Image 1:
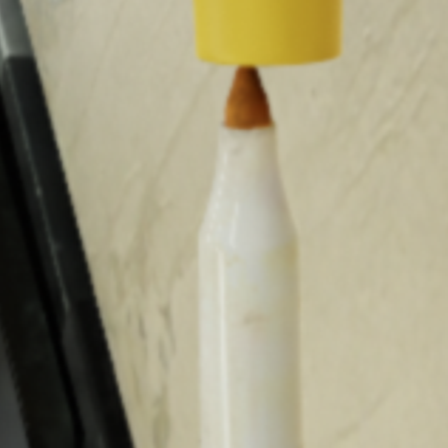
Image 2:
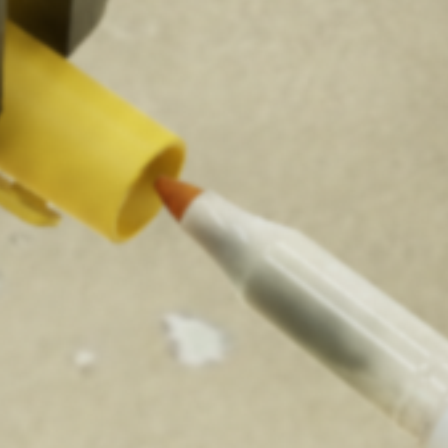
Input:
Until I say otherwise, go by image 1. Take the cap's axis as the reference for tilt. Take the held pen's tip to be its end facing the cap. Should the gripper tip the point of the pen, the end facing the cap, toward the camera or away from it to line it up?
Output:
Away from it
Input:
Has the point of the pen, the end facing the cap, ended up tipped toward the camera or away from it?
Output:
Toward the camera
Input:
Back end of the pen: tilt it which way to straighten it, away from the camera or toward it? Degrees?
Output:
Toward the camera, 4.1°
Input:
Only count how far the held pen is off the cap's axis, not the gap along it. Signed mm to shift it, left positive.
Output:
-2 mm
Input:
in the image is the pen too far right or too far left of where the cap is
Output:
too far left
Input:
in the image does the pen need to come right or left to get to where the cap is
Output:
right
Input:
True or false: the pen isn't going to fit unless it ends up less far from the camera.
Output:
False
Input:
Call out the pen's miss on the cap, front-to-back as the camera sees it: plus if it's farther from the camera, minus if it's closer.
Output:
-1 mm
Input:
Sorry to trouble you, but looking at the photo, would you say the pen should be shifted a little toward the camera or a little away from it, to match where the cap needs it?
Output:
away
